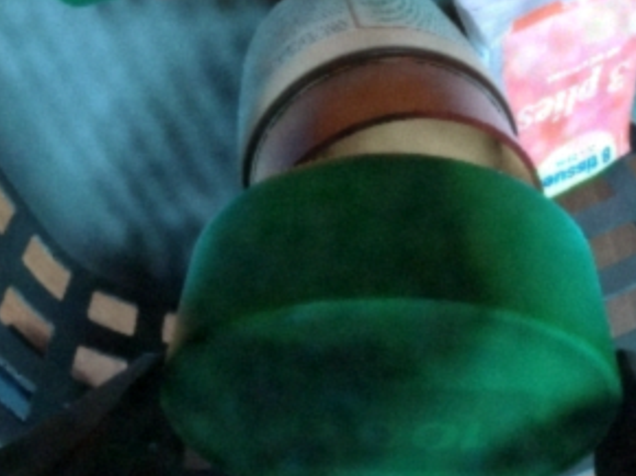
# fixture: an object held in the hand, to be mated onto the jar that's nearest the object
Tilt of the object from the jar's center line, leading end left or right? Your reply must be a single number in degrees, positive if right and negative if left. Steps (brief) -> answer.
Leading end at [392, 308]
20 mm back along its center line: [390, 414]
If it were straight, that would be at [418, 402]
The difference has a component of 30.5 px left
At about 6.86 px/mm, that's 30.5 / 6.86 = 4.4 mm
Its back end leans asin(4.4 / 20) = 13° that way, so its leading end points right
Final answer: +13

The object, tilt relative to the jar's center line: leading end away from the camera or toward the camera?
Toward

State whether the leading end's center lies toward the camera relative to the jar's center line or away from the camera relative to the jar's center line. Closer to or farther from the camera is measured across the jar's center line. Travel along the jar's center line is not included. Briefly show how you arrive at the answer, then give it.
Leading end at [392, 308], jar at [406, 242]
Gap along the axis ≈ 22.8 mm
Pushed straight on, it lands at [370, 225]
Its miss has a component of 26.4 px toward the camera
Scale that way ≈ 3.9 px/mm
Offset = 26.4 / 3.9 = 6.8 mm
Final answer: Toward
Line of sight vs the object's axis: 53°
